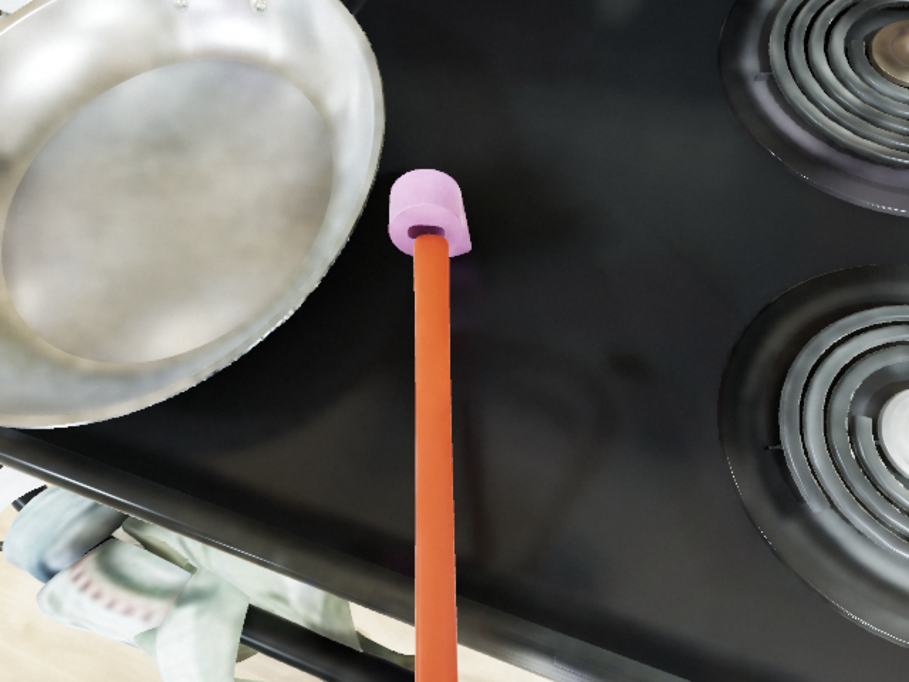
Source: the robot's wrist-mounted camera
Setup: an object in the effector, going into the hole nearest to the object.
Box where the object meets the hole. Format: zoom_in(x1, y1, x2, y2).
zoom_in(370, 220, 520, 370)
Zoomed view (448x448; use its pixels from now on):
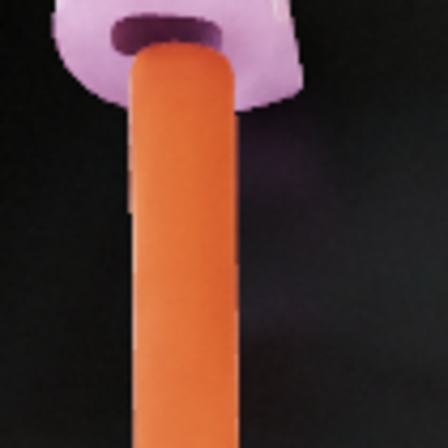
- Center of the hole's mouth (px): (167, 38)
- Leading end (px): (181, 50)
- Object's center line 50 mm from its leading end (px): (184, 324)
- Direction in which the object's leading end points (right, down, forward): [-0.03, -0.87, 0.50]
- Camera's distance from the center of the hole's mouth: 25.0 cm
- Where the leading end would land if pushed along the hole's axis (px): (181, 37)
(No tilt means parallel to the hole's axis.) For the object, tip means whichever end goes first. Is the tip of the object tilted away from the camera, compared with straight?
No
